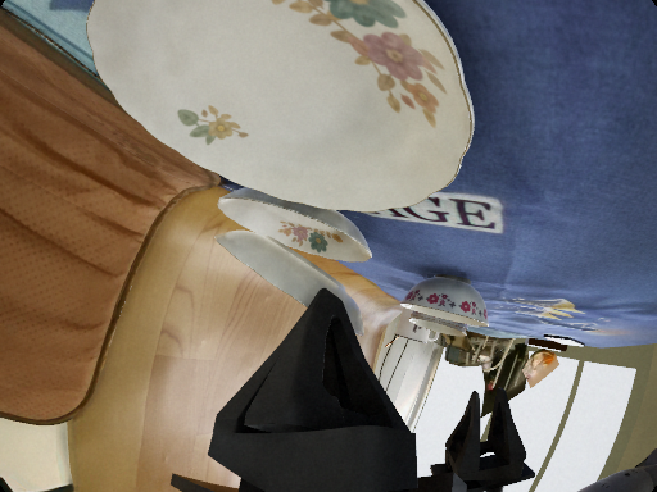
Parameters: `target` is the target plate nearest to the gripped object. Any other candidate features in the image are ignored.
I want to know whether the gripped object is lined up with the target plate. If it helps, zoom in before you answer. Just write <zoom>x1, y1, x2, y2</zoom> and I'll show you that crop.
<zoom>130, 0, 520, 390</zoom>
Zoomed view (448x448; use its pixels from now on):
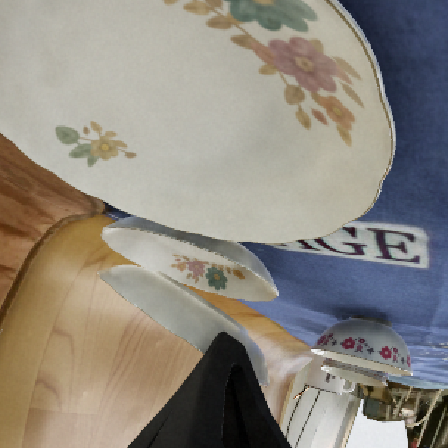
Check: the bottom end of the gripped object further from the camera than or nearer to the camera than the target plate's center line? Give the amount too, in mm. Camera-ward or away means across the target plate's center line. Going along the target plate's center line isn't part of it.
Unclear from this view: somewhere between 16.0 mm nearer and 2.0 mm further. A closer look or another angle would help.
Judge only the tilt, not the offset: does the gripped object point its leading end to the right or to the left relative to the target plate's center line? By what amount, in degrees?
15 deg right
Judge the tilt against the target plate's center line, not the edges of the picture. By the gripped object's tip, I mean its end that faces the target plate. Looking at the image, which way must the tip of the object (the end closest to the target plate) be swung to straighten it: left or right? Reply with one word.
left
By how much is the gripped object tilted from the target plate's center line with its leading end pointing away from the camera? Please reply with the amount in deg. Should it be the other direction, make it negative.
-4
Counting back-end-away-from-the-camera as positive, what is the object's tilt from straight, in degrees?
4 degrees
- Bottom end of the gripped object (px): (201, 301)
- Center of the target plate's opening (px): (187, 269)
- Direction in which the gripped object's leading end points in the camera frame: [0.54, -0.82, 0.15]
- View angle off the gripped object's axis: 87 deg
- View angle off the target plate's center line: 78 deg
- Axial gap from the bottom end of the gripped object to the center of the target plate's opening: 17.2 mm
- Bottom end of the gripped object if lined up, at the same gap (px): (177, 295)
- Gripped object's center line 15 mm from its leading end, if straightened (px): (193, 326)
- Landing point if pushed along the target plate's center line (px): (211, 273)
